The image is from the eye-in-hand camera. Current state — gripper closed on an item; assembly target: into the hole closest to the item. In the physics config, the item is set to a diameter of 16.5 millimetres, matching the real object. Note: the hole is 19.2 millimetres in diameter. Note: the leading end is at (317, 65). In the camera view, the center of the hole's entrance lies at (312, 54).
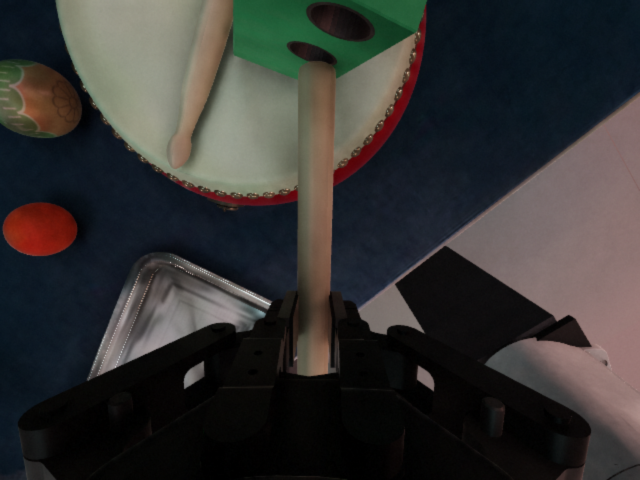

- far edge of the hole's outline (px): (310, 61)
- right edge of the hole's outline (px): (333, 62)
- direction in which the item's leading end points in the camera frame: [0.02, -0.98, -0.21]
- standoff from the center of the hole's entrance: 2.4 mm
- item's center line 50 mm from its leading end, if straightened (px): (288, 178)
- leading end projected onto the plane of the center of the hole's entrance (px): (318, 59)
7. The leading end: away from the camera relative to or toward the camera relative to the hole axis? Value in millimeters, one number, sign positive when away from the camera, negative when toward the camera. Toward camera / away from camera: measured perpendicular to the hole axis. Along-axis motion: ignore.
3.1
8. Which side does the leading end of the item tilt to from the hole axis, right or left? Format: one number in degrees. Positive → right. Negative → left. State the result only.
-15
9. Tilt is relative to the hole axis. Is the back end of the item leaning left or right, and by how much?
Right, 15°
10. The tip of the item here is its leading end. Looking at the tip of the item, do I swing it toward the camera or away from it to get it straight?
Toward
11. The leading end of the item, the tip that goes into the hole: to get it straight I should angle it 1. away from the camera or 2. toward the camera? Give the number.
2
